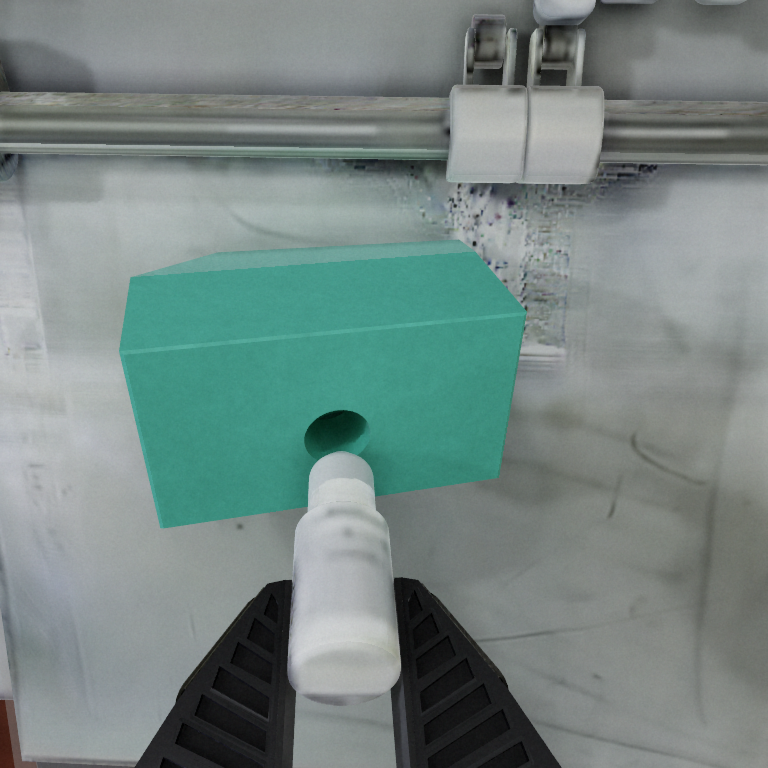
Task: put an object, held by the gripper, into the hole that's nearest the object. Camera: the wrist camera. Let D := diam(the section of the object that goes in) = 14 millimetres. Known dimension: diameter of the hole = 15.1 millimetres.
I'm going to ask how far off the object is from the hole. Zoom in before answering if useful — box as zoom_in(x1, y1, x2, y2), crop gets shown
zoom_in(240, 340, 540, 640)
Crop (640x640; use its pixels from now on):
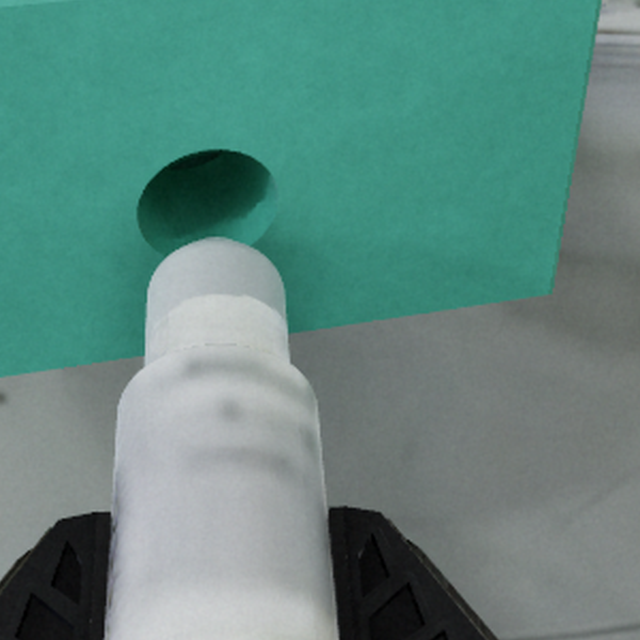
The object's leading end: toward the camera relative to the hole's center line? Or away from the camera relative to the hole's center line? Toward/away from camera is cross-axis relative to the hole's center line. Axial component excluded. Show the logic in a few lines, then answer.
Leading end at (215, 258), hole at (208, 207)
Gap along the axis ≈ 3.0 mm
Pushed straight in, it lands at (210, 239)
Its miss has a component of 31.6 px away from the camera
Scale that way ≈ 7.14 px/mm
Offset = 31.6 / 7.14 = 4.4 mm
So: away
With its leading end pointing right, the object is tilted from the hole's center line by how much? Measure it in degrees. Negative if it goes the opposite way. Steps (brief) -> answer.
Leading end at (215, 258)
30 mm back along its center line: (219, 488)
If it were straight, that would be at (277, 478)
The difference has a component of 59.0 px left
At about 11.38 px/mm, that's 59.0 / 11.38 = 5.2 mm
Its tail end leans asin(5.2 / 30) = 10° that way, so its leading end points right
So: +10
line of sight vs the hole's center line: 40°
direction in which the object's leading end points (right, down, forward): [-0.06, -0.58, 0.81]
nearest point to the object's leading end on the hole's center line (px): (213, 225)
